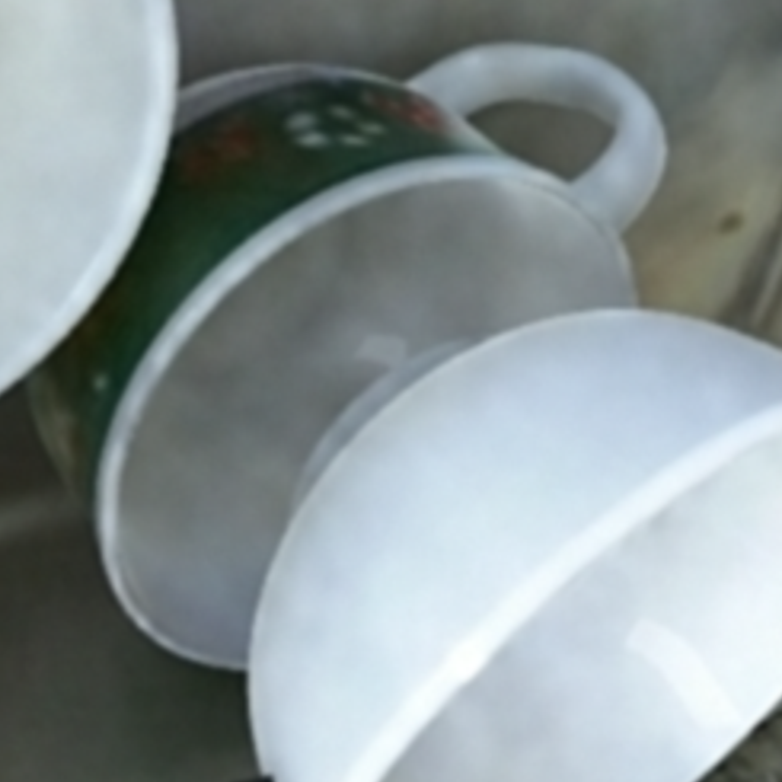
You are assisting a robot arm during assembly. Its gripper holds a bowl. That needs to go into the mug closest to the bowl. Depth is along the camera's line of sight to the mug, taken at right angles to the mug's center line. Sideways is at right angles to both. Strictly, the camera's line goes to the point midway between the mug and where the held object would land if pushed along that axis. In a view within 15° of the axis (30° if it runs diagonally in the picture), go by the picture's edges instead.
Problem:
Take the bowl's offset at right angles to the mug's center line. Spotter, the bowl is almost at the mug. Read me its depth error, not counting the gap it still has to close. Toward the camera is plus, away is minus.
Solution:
-6.0 mm
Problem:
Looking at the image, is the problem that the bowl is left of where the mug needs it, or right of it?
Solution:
It's right of it.
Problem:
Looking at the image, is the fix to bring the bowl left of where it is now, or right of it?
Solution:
The fix is to bring it left.
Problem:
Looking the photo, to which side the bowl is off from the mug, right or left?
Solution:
Right
